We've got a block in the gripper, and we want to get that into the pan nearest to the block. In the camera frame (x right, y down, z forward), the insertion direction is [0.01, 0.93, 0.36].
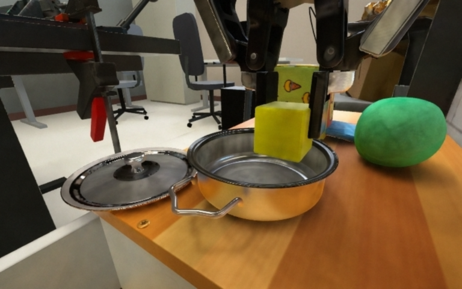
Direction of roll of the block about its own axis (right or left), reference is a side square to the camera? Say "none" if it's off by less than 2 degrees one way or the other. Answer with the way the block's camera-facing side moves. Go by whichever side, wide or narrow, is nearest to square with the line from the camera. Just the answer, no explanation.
left
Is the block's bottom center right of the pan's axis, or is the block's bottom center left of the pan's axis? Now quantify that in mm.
right, 16 mm
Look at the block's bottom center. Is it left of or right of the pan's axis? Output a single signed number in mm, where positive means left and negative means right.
-16
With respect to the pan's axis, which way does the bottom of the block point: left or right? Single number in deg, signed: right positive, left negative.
0
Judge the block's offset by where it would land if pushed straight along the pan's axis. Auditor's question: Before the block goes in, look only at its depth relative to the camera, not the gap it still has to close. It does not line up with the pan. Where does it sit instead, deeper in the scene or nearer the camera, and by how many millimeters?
Nearer the camera, 8 mm
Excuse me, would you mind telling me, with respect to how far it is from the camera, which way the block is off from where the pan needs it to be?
Too near the camera
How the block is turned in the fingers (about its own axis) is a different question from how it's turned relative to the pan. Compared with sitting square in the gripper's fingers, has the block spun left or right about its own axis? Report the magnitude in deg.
left, 1 degree
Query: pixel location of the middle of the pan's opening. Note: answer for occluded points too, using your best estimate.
[259, 147]
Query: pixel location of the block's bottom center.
[283, 150]
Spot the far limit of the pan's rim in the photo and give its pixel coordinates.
[263, 128]
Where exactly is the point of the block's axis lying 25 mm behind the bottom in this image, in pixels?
[286, 112]
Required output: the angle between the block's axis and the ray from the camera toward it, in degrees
69 degrees
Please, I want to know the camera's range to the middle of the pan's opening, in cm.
14.6 cm
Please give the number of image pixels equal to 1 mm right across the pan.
1.4
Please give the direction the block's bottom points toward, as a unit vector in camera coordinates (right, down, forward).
[0.01, 0.94, 0.33]
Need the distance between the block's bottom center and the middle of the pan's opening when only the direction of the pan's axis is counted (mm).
2 mm
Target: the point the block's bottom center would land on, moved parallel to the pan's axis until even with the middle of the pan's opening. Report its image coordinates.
[282, 154]
